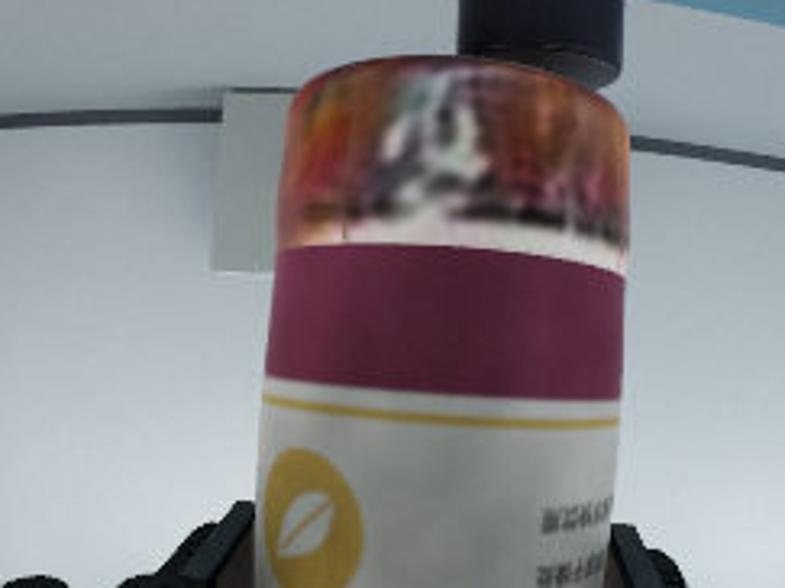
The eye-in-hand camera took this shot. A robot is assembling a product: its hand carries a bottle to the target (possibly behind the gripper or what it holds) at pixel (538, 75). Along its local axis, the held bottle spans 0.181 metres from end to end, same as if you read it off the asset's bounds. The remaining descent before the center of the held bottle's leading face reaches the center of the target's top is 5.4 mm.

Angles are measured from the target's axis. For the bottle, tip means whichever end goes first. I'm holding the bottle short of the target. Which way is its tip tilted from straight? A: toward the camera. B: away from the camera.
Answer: B

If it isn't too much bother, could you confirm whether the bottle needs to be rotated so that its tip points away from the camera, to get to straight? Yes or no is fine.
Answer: No

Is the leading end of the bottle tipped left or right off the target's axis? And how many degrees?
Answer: Right, 1 deg

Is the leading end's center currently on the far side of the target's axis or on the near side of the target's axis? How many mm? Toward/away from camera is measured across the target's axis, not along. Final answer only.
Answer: Far side, 5.0 mm

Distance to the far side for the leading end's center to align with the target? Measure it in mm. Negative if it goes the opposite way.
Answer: -5.0
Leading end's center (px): [459, 105]
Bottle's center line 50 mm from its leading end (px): [440, 372]
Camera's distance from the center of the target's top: 14.5 cm
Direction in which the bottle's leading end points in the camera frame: [0.07, -1.00, -0.05]
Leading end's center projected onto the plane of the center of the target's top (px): [460, 78]
